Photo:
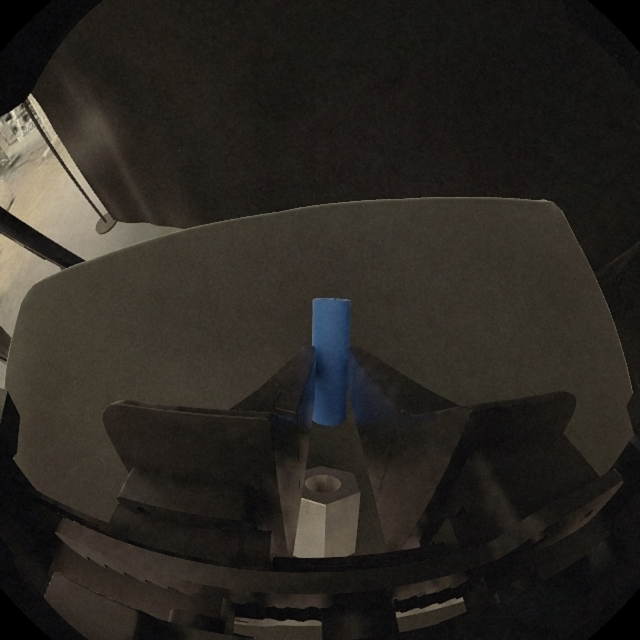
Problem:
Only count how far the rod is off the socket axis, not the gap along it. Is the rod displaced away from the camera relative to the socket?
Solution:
No
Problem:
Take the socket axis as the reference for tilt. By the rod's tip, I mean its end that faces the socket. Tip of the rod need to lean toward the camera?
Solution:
Yes
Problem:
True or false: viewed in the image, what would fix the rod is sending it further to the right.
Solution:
False
